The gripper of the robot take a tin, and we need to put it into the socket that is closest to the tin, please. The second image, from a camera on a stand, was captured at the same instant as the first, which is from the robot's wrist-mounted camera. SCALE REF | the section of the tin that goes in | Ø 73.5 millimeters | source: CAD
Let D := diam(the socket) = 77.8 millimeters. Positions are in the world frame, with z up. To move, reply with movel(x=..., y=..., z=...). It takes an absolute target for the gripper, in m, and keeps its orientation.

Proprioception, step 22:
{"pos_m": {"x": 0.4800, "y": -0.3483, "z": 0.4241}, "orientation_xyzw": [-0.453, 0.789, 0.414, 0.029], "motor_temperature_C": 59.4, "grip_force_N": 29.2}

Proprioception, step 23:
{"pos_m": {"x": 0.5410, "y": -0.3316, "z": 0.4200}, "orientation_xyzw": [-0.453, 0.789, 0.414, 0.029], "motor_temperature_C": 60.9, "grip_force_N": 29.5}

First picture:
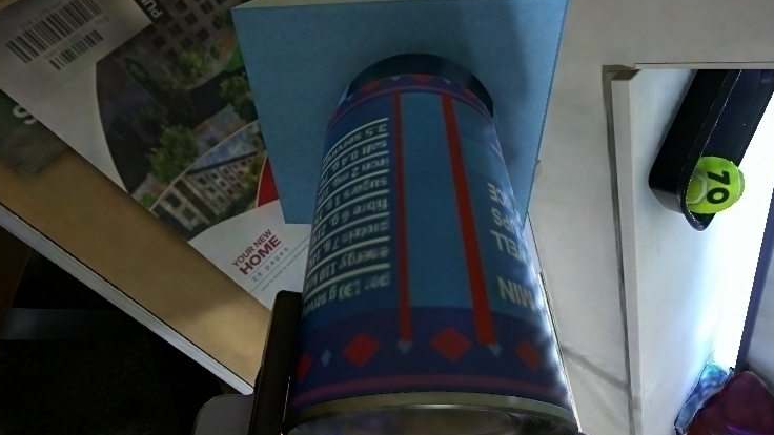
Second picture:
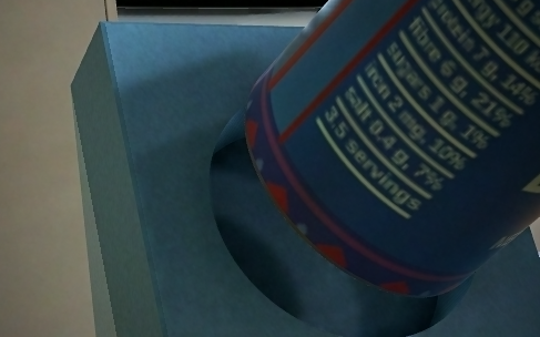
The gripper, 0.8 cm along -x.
movel(x=0.5330, y=-0.3316, z=0.4200)

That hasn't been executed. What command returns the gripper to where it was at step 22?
movel(x=0.4800, y=-0.3483, z=0.4241)
